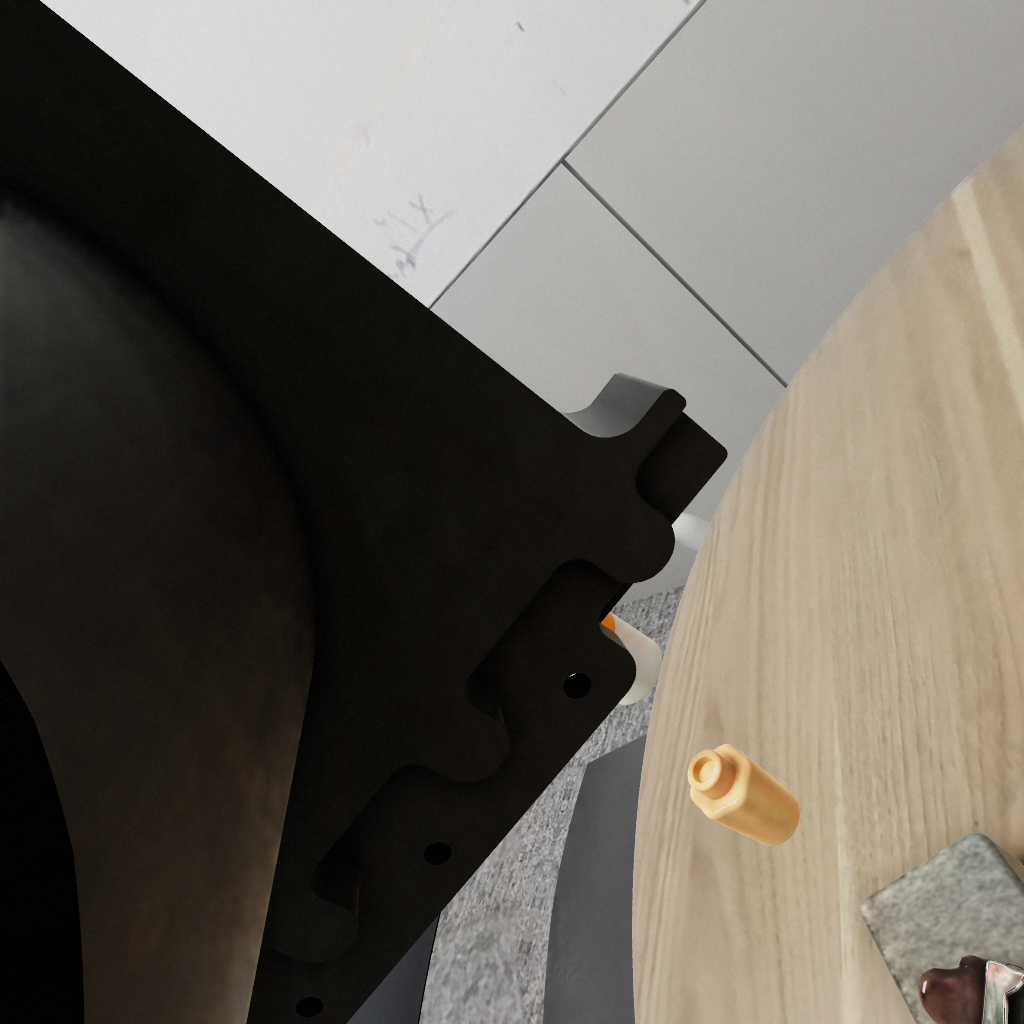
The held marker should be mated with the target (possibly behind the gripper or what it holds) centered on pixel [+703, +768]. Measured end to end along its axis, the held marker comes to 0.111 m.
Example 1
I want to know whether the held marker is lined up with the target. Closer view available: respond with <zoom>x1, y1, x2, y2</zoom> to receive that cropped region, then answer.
<zoom>500, 570, 770, 840</zoom>
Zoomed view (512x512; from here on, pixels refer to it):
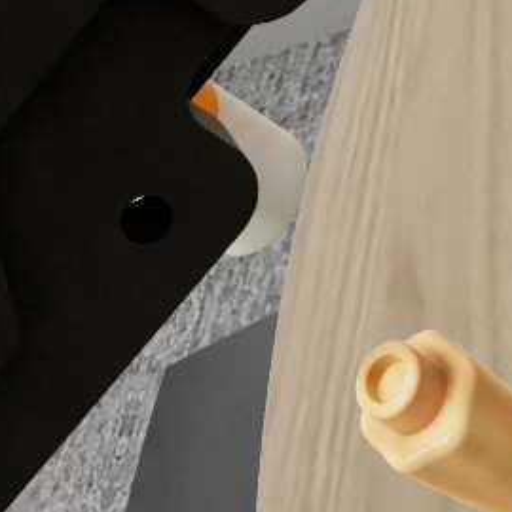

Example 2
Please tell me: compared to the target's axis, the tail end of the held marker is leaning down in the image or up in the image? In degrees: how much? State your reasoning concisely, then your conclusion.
Leading end at (256, 192)
10 mm back along its center line: (202, 158)
If it were straight, that would be at (202, 154)
The difference has a component of 2.9 px down in the image
At about 7.88 px/mm, that's 2.9 / 7.88 = 0.4 mm
Its tail end leans asin(0.4 / 10) = 2° that way, so its leading end points up in the image
Final answer: down, 2 deg

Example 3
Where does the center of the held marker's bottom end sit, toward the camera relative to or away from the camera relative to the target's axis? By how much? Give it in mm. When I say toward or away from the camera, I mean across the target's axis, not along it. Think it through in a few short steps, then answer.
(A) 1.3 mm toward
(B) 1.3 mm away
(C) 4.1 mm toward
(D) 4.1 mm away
Leading end at (256, 192), target at (385, 377)
Gap along the axis ≈ 29.9 mm
Pushed straight on, it lands at (407, 297)
Its miss has a component of 22.5 px away from the camera
Scale that way ≈ 5.45 px/mm
Offset = 22.5 / 5.45 = 4.1 mm
Final answer: D

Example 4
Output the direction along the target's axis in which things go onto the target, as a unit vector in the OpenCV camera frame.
[0.76, 0.56, 0.34]
